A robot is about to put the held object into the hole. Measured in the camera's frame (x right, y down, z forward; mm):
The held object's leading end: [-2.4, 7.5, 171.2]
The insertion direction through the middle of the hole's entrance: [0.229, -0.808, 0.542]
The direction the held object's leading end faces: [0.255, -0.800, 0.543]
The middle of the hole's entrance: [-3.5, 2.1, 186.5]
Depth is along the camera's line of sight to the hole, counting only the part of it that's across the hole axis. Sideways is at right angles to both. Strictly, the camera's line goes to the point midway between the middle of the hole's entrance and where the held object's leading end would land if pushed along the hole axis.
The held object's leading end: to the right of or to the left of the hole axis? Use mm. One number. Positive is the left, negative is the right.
-2
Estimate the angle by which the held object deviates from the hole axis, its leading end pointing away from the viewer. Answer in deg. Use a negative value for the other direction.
0
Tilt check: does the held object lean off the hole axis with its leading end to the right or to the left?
right
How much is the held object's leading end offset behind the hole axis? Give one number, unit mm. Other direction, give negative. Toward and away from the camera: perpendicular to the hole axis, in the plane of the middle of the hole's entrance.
-10
